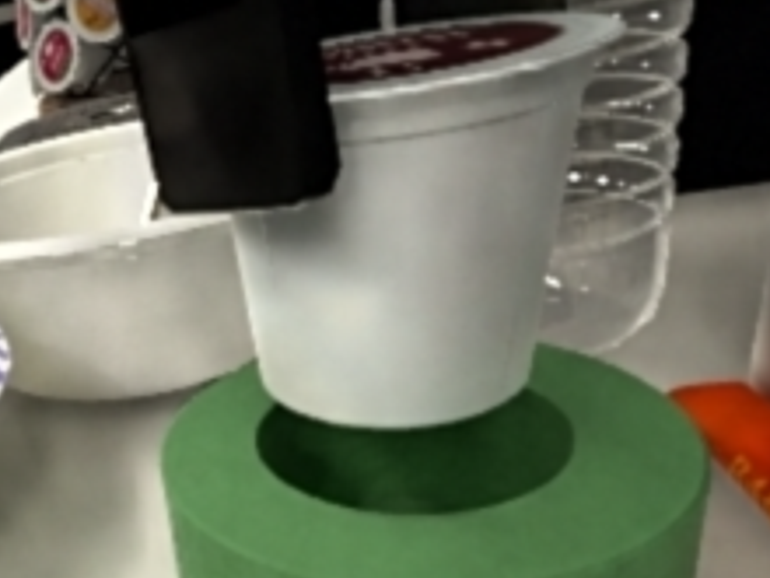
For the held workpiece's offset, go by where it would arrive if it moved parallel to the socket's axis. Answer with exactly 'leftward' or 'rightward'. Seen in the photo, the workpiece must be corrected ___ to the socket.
rightward
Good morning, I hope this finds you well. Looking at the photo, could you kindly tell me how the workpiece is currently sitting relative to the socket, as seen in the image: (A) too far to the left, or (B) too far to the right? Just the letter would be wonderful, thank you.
A
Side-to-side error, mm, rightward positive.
-2.0 mm
